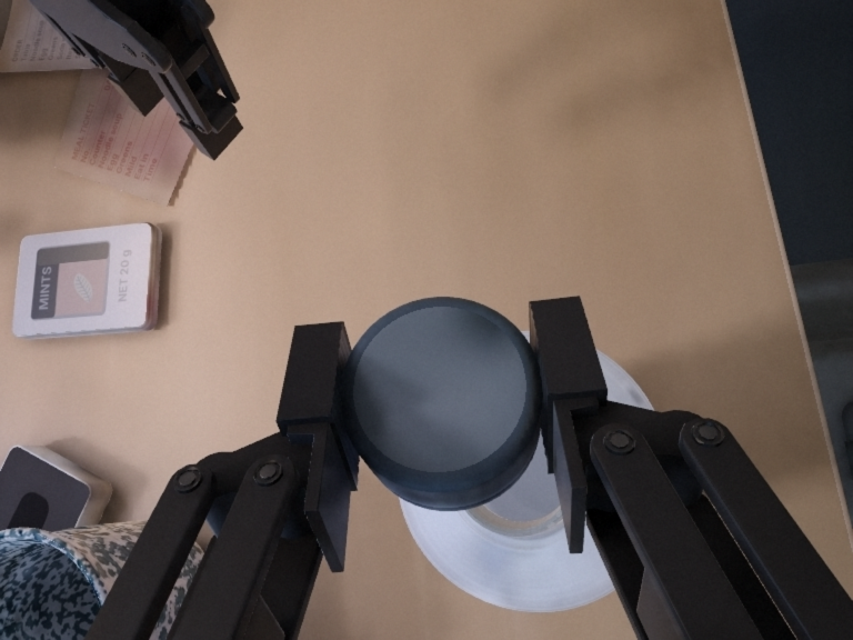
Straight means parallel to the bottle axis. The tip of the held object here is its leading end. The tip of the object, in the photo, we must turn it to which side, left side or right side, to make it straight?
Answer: right

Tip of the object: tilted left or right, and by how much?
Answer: Left by 5°

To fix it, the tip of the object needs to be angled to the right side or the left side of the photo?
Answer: It needs to be angled to the right side.

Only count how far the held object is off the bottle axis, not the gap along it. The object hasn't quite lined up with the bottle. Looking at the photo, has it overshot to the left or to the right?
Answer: It has overshot to the left.

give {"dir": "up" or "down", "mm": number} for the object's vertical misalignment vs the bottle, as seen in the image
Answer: {"dir": "up", "mm": 8.7}

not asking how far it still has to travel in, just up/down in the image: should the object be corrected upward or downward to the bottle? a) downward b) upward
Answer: a

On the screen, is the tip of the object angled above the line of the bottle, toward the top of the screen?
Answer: No

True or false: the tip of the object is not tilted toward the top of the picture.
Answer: True

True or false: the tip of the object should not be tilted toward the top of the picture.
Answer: False
